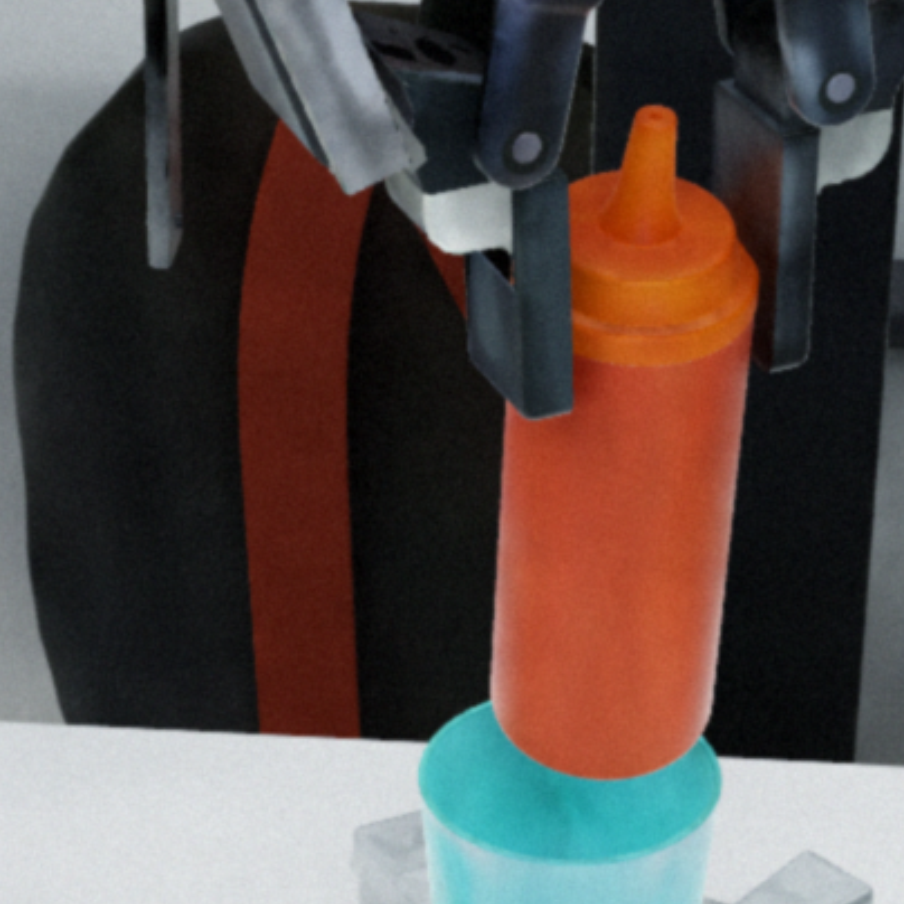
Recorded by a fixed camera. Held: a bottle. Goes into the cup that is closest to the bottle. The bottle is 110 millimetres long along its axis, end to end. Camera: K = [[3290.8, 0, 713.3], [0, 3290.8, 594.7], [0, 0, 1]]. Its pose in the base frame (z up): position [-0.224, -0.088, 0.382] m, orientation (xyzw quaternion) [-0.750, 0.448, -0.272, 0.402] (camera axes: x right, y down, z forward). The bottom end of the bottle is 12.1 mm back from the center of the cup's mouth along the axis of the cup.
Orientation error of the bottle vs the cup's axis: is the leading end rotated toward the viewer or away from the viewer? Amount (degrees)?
Away, 14 deg
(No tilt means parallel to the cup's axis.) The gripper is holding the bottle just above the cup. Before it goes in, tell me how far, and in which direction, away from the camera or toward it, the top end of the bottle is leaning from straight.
14 degrees, toward the camera
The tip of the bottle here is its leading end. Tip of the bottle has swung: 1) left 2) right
1
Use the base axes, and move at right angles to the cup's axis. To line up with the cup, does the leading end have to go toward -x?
Yes
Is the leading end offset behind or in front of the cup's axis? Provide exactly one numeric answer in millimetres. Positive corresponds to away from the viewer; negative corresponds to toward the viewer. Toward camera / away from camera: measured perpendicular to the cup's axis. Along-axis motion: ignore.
+2.8
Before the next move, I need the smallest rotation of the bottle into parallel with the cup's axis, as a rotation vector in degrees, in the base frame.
[-8, 12, 0]
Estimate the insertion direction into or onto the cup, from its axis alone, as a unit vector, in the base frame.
[0.00, 0.00, -1.00]
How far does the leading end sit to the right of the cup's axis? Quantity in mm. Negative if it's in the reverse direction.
+4.4
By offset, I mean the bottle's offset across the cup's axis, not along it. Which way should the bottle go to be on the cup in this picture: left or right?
left
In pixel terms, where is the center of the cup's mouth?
x=570, y=772
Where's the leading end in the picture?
x=600, y=700
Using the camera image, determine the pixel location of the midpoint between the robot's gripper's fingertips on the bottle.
x=638, y=365
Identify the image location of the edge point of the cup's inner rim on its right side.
x=715, y=777
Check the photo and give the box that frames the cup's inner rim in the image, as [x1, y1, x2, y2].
[426, 692, 714, 859]
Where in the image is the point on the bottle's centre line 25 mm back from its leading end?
x=610, y=591
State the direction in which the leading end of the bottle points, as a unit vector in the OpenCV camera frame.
[-0.08, 0.69, 0.72]
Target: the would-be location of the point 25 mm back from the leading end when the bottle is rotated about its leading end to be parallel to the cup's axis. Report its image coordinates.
x=605, y=565
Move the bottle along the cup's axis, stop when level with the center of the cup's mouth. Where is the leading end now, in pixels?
x=598, y=763
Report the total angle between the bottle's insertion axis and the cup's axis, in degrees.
14 deg
